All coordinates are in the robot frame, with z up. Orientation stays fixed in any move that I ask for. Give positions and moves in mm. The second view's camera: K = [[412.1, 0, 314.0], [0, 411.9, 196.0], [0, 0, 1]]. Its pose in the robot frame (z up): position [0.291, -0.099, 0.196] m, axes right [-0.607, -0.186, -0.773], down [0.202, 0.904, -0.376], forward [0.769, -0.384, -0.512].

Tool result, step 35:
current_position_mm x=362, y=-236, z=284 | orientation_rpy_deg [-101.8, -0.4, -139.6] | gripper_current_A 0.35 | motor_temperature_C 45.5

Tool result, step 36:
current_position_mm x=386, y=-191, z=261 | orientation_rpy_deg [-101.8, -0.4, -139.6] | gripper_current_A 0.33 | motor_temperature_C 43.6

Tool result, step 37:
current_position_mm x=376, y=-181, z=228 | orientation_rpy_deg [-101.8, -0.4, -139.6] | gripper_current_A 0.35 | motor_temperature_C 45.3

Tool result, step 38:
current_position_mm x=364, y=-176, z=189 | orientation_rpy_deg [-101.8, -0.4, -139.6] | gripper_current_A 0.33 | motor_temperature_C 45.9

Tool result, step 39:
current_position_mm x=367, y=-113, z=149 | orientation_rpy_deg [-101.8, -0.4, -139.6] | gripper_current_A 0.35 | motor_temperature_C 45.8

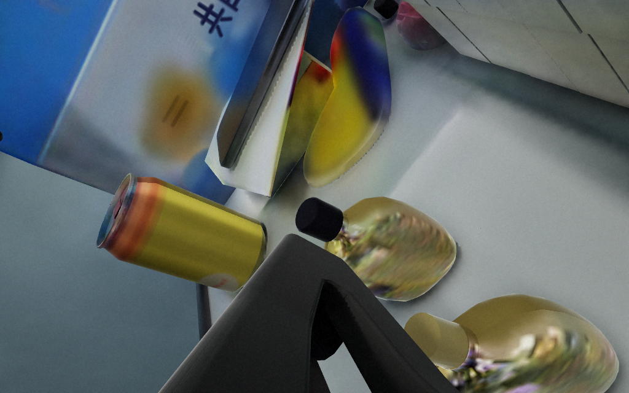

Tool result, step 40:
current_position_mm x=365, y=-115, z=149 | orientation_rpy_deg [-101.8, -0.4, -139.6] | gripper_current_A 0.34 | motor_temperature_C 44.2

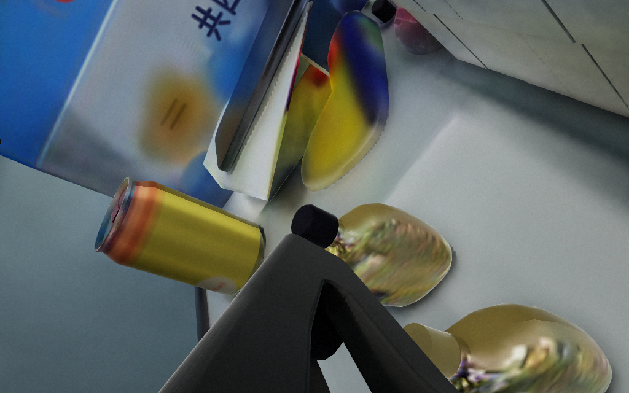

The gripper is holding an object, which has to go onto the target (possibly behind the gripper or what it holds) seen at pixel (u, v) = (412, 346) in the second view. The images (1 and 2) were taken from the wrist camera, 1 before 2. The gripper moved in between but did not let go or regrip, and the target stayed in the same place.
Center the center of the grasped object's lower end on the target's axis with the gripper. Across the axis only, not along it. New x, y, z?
x=369, y=-116, z=149
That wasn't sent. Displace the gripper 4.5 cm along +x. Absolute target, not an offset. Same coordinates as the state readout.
x=410, y=-115, z=149
